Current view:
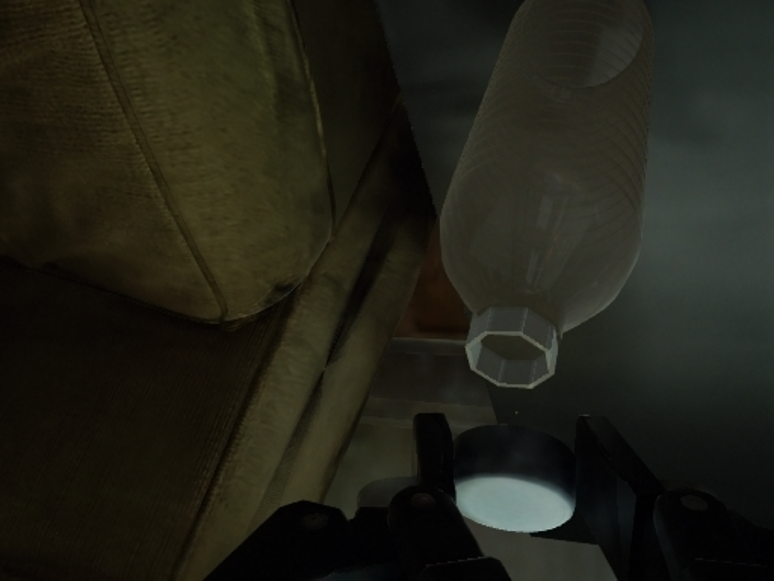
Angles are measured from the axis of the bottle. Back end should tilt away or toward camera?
toward
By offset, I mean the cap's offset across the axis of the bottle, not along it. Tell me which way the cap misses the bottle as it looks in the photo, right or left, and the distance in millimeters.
Right, 5.4 millimeters
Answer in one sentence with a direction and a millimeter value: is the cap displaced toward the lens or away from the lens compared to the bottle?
It is displaced 1.8 mm away from the lens.
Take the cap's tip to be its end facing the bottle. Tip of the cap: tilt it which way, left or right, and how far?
4° to the right
